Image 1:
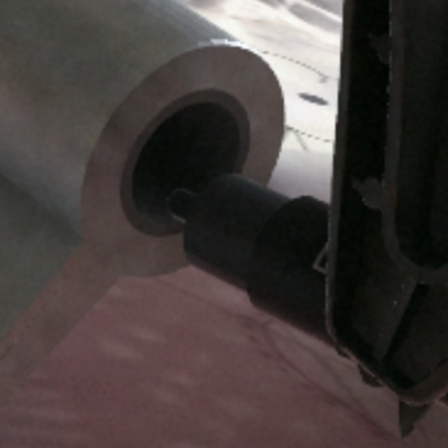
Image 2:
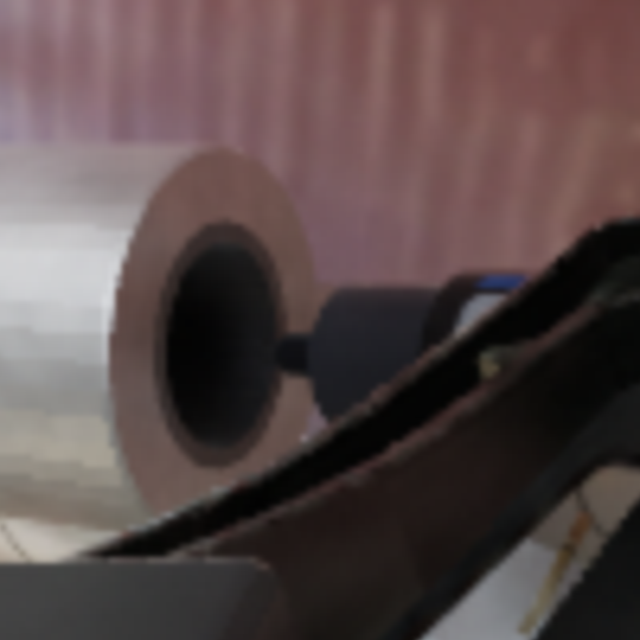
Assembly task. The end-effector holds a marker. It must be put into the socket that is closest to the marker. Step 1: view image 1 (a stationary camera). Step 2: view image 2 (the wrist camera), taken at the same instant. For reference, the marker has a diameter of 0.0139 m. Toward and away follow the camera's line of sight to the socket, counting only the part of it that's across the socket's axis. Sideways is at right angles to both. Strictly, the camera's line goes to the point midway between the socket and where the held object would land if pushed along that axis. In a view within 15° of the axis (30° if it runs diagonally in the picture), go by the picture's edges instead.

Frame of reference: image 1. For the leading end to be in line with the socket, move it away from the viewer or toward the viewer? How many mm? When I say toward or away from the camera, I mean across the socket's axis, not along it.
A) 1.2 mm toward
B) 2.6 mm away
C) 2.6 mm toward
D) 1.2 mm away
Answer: D

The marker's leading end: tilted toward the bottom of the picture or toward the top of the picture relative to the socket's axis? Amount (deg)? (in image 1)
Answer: down, 8.9°

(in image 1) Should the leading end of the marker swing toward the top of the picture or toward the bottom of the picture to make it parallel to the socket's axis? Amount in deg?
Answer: up, 8.9°

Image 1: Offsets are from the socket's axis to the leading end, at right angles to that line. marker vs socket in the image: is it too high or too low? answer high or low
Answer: low

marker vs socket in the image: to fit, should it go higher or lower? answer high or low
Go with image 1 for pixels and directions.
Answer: high
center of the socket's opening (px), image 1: (186, 164)
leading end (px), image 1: (170, 199)
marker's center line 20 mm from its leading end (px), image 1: (301, 261)
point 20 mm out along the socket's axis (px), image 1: (299, 245)
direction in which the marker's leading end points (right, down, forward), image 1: [-0.75, -0.34, 0.57]
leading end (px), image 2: (278, 353)
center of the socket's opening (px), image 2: (224, 345)
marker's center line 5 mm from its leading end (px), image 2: (328, 356)
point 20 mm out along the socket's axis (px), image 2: (462, 358)
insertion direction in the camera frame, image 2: [-0.89, 0.06, 0.45]
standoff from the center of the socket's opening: 2.2 mm
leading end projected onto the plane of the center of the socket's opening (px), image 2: (254, 352)
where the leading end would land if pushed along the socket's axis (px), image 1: (159, 190)

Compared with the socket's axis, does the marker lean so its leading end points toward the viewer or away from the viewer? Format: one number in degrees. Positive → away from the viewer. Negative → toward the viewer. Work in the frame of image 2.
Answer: 9.0

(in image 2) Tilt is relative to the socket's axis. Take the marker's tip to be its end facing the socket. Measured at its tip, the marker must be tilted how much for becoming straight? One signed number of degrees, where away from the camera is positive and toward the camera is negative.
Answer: -9.0°
